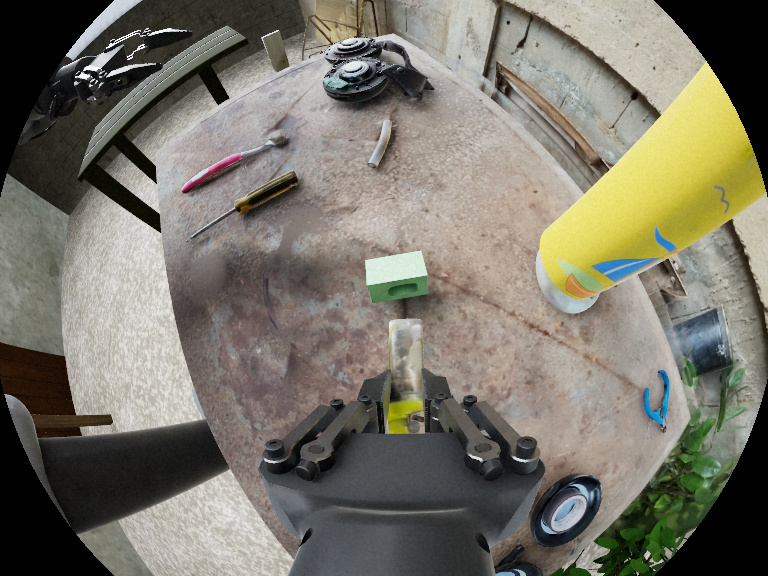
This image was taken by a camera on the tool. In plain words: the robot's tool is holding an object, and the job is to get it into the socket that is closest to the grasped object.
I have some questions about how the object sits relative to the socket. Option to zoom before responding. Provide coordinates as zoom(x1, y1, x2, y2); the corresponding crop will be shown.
zoom(280, 240, 470, 430)
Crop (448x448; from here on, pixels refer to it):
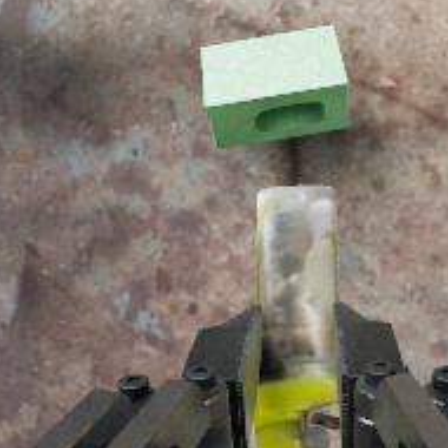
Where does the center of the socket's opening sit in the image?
[290, 117]
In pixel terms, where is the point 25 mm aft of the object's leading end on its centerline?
[297, 266]
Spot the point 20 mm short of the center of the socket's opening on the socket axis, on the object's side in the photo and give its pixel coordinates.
[298, 164]
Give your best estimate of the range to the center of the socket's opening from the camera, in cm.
22.1 cm
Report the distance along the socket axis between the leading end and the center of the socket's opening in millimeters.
30.5 mm
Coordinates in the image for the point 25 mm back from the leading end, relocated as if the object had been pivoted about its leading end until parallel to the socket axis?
[305, 263]
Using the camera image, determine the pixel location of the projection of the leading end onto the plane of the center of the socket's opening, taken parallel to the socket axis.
[283, 119]
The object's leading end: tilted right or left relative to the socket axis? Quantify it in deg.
6° right
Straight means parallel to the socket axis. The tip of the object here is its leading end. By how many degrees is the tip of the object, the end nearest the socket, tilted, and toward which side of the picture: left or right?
6° to the right
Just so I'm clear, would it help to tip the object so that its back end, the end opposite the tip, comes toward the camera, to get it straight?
Yes
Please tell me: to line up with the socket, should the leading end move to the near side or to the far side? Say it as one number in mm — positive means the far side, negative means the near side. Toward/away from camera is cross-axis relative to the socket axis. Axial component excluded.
-0.2
